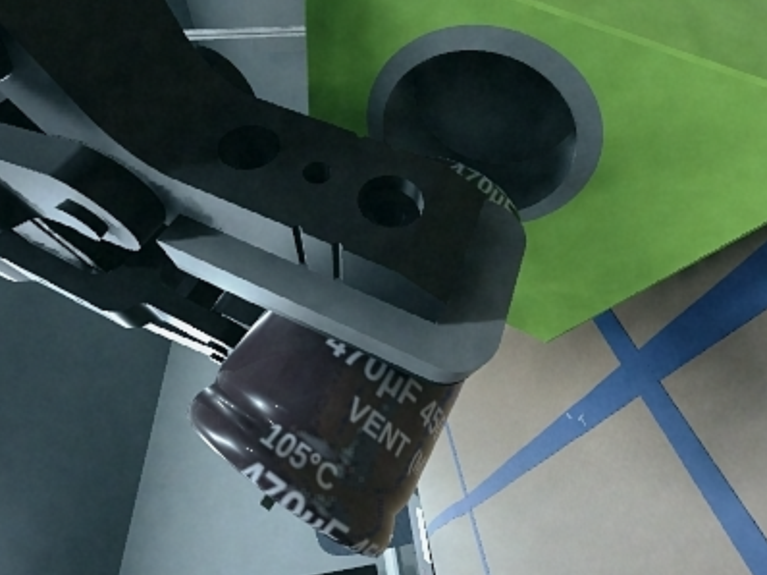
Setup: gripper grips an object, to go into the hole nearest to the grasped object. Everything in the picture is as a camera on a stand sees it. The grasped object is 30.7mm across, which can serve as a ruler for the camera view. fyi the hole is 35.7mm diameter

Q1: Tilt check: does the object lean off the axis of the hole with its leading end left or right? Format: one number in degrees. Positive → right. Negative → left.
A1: 7
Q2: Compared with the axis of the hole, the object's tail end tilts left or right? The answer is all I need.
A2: Left
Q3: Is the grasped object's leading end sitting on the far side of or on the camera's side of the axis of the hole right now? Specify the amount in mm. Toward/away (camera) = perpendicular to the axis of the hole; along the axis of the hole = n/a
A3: 8 mm to the far side
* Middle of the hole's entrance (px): (469, 147)
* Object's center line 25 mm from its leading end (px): (378, 324)
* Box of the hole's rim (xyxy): [383, 50, 577, 214]
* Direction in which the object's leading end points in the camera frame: [0.53, -0.72, 0.45]
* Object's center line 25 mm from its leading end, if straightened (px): (394, 333)
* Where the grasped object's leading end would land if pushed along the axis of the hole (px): (463, 178)
